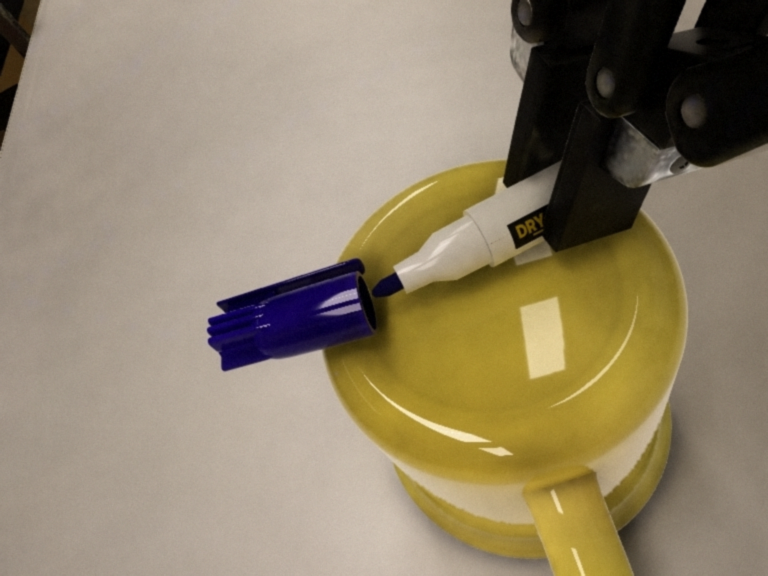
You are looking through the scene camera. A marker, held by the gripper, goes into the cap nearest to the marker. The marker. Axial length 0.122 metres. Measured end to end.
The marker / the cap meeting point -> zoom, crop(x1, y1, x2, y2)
crop(340, 220, 520, 400)
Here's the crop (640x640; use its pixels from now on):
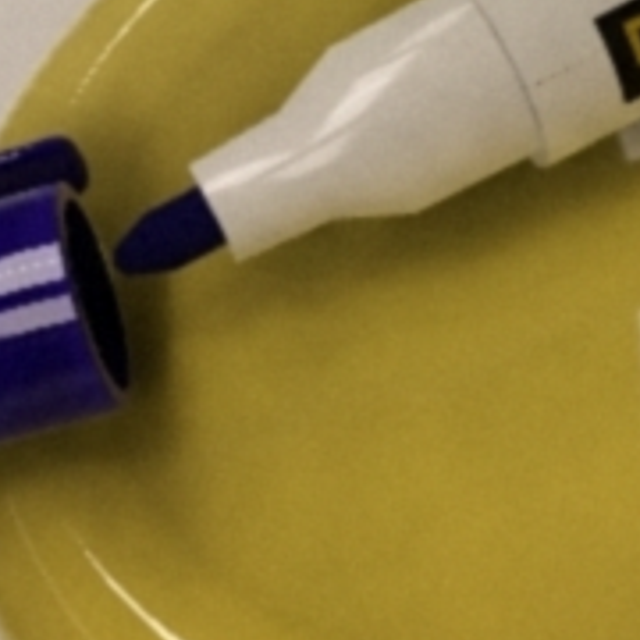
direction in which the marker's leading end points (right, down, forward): [-0.89, 0.46, -0.01]
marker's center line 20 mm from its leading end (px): (379, 126)
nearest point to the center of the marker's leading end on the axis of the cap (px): (117, 288)
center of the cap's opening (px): (97, 294)
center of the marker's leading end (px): (112, 266)
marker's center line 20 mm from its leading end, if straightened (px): (404, 183)
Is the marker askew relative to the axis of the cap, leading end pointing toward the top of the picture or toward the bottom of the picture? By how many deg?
down, 12°
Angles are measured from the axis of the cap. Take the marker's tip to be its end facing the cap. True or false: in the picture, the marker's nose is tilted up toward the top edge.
False
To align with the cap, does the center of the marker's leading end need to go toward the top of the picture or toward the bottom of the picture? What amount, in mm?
down, 1.5 mm
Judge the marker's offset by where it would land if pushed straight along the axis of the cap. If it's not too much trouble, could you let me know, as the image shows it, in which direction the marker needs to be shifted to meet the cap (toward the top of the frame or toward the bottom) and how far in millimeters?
Toward the bottom of the frame, 1.5 mm
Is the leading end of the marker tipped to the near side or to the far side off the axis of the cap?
near side
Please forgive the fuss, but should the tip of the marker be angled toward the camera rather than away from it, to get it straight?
No
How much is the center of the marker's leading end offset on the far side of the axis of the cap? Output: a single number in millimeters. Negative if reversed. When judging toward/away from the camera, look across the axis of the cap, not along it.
0.6
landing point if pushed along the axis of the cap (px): (92, 272)
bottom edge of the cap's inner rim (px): (124, 390)
